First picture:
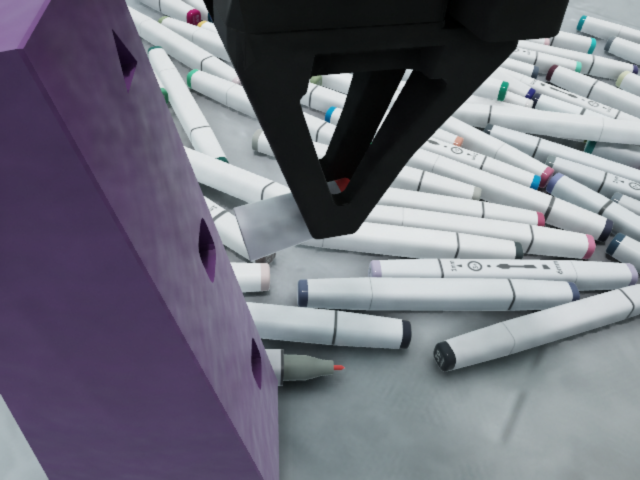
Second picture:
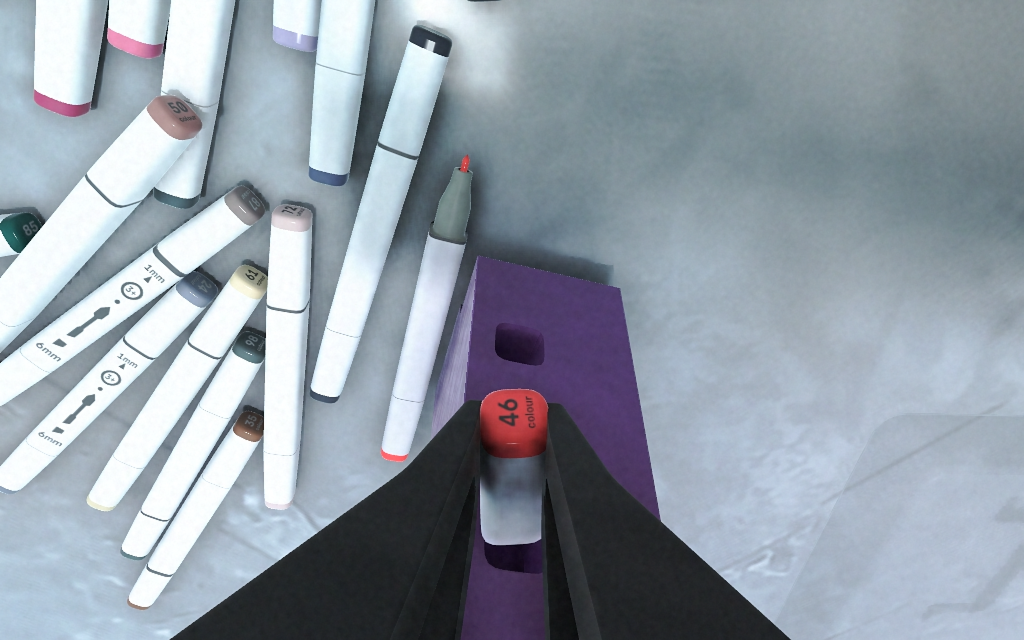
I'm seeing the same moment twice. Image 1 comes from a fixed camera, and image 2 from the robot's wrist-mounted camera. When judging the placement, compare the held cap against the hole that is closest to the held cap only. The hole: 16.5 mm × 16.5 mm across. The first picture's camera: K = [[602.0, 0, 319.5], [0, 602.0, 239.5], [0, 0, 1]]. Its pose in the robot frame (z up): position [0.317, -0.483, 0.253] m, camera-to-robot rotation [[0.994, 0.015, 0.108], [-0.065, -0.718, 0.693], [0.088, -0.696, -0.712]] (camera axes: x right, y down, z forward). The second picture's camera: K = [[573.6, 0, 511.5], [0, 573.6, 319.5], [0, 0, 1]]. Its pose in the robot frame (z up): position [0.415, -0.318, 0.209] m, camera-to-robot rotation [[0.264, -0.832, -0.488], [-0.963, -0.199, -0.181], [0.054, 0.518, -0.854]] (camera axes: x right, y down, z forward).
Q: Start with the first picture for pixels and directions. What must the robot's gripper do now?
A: Tilt the held cap's rear end 9 deg down in the image and 12 deg closer to the camera, pivoting on its leading end. Turn it 5 deg clockwise, as seen from its rear end. Move the held cap 0.30 cm down in the image and 0.33 cm closer to the camera. Then guide it straight in.
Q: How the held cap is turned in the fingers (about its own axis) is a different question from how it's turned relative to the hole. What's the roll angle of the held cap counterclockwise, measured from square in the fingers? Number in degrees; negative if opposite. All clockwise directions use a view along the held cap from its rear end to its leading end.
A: +6
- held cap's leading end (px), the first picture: (241, 235)
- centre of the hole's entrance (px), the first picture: (207, 250)
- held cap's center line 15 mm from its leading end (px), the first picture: (287, 220)
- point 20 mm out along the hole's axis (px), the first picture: (272, 240)
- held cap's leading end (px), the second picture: (511, 514)
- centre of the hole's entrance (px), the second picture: (517, 537)
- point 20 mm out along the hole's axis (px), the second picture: (543, 498)
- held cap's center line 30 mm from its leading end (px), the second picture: (514, 436)
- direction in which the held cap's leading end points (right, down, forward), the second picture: [-0.02, 0.73, 0.68]
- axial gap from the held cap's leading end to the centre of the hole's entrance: 1.04 cm
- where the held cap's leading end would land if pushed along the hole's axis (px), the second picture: (500, 534)
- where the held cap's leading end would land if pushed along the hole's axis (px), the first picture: (208, 240)
